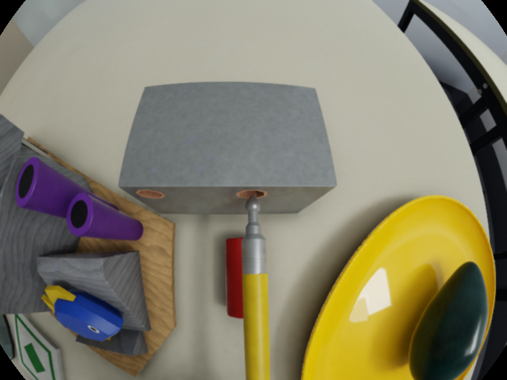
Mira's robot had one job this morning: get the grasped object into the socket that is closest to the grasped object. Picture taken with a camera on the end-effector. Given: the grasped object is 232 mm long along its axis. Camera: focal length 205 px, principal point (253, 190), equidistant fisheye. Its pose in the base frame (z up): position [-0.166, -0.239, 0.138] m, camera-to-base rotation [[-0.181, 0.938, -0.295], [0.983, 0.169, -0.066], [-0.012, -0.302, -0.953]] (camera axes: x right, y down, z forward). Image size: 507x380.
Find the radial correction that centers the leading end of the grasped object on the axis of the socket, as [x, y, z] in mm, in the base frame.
[0.1, -0.4, -0.5]
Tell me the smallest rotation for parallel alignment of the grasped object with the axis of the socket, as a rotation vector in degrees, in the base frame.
[-1, 3, 0]
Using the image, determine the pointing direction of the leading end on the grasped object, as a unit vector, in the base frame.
[-0.98, -0.21, -0.06]
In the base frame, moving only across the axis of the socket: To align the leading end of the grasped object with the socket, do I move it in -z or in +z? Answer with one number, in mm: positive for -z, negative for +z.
+0.5
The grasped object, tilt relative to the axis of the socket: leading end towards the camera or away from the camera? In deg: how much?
3° away
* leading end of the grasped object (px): (252, 195)
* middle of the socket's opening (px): (251, 194)
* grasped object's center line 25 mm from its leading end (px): (254, 259)
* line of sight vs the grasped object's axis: 71°
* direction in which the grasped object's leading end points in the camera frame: [-0.03, -0.93, 0.36]
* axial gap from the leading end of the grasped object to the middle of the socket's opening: 0.6 mm
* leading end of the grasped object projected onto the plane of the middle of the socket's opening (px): (252, 194)
